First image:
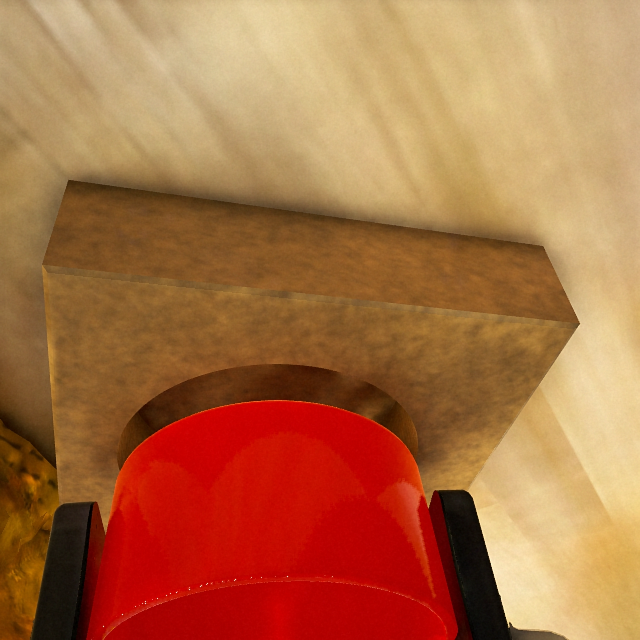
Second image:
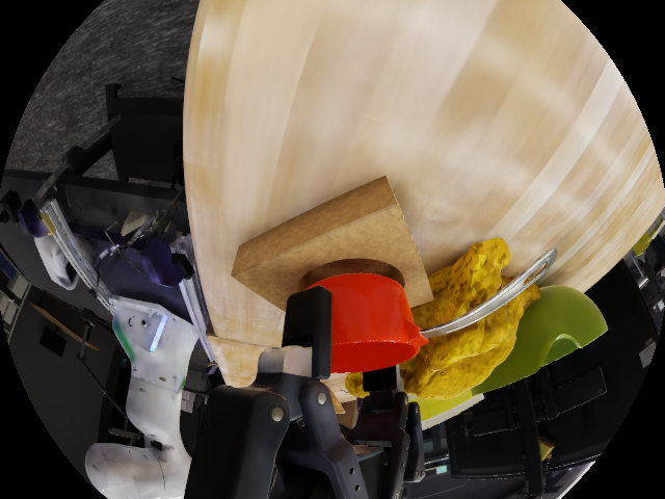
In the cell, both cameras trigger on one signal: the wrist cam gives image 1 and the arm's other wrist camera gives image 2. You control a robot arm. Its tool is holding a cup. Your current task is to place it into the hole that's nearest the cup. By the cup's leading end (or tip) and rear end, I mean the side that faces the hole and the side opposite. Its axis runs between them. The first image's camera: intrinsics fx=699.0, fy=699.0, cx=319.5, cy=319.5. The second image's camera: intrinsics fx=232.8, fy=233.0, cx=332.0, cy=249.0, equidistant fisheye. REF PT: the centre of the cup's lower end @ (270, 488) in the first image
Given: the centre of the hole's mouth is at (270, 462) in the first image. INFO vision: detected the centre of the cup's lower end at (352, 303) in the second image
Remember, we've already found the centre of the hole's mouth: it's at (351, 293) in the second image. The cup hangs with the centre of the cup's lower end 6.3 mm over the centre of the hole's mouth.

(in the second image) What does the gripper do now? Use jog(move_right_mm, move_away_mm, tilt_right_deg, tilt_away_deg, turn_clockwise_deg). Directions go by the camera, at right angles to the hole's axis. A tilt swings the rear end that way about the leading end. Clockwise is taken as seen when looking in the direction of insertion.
jog(0.0, -0.3, 0, 0, 0)
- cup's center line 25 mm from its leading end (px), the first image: (273, 611)
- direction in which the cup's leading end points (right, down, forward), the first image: [-0.08, -0.70, 0.71]
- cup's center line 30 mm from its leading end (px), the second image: (356, 355)
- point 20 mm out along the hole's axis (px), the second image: (354, 325)
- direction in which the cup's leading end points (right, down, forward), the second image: [-0.03, -0.75, 0.66]
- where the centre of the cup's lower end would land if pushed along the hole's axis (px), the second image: (351, 293)
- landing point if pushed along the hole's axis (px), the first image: (269, 462)
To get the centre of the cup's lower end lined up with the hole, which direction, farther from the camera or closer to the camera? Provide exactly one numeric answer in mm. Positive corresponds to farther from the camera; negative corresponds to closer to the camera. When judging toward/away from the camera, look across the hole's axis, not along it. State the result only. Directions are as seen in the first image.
0.1
